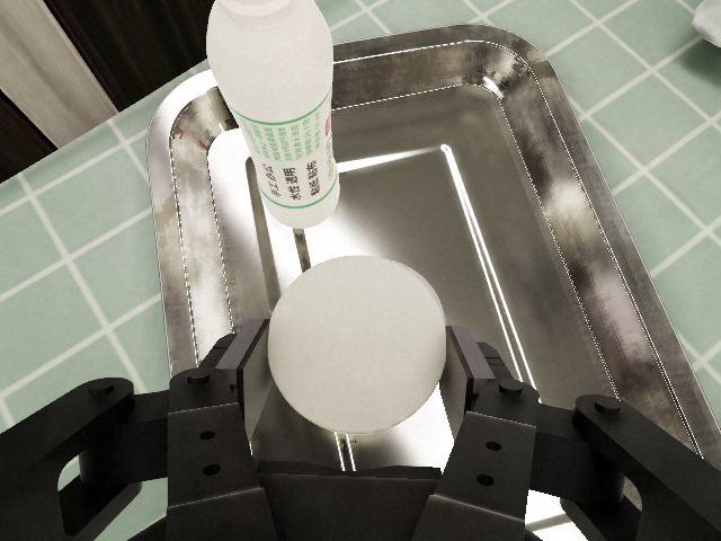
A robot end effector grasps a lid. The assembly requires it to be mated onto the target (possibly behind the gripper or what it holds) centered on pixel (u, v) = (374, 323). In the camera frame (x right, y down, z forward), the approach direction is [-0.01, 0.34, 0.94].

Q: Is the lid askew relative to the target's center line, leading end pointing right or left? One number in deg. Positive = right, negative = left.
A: 0

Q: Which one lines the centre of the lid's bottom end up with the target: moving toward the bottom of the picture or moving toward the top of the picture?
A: Up

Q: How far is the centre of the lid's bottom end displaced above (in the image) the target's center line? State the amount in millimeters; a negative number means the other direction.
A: -8

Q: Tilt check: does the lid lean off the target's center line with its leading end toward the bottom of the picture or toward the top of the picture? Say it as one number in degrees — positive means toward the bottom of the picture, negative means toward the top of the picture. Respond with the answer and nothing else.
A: -1
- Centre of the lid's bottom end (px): (357, 346)
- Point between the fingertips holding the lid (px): (356, 356)
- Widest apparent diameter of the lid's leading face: 169 px
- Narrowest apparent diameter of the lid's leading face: 167 px
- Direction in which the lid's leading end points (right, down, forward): [0.00, 0.33, 0.94]
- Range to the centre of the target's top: 16.2 cm

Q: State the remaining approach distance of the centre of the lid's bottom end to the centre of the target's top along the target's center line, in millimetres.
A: Hard to tell from nearly end-on: probably 0 to 9 mm. A look from the side would help.
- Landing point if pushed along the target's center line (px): (357, 347)
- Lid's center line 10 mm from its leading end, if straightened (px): (357, 339)
